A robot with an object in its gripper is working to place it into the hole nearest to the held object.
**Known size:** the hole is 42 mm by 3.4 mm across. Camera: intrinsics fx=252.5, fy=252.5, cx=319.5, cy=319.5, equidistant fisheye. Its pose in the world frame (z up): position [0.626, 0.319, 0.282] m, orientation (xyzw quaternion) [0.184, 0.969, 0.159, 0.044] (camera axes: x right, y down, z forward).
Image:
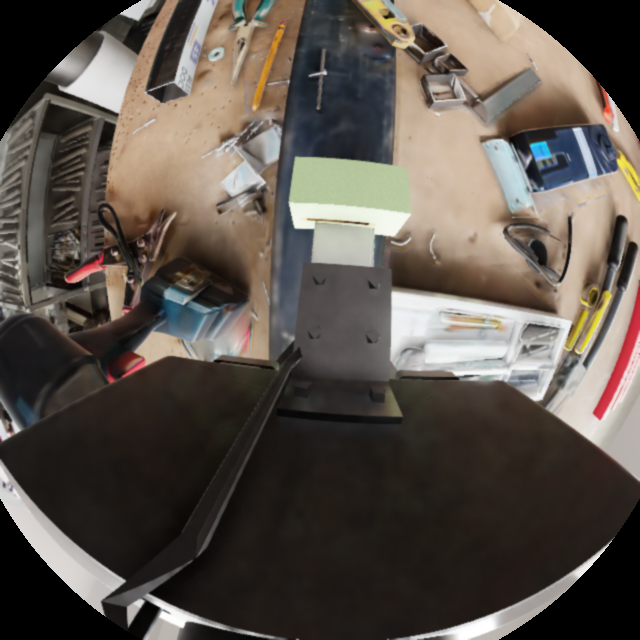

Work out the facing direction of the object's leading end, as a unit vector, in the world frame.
[-0.40, -0.85, -0.34]
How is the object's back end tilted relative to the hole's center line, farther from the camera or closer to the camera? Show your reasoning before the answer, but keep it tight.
If it were straight, the object would be seen about 65° from end-on
It's seen about 67° from end-on
Its back end leans 67 - 65 = 2° farther from the camera, so its leading end points closer to the camera
Answer: Farther
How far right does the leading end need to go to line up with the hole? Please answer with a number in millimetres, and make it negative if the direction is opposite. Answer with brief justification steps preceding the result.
Leading end at (344, 224), hole at (338, 221)
Gap along the axis ≈ 1.1 mm
Pushed straight in, it lands at (344, 222)
Its miss has a component of 6.9 px right
Scale that way ≈ 1.49 px/mm
Offset = 6.9 / 1.49 = 4.6 mm
Answer: -4.6
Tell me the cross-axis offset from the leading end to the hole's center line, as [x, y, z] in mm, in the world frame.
[4.0, -2.5, 1.4]
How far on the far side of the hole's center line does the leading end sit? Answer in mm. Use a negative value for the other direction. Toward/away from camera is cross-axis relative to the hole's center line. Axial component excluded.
1.7
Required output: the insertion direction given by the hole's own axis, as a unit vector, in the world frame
[-0.39, -0.84, -0.38]
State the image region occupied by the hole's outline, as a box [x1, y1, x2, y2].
[306, 218, 369, 225]
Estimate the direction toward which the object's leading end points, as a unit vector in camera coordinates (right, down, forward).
[0.07, -1.00, 0.02]
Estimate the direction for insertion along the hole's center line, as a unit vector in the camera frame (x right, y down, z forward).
[0.07, -1.00, 0.06]
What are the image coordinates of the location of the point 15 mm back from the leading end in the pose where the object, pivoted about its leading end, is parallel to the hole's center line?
(343, 244)
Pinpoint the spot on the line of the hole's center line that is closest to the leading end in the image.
(337, 222)
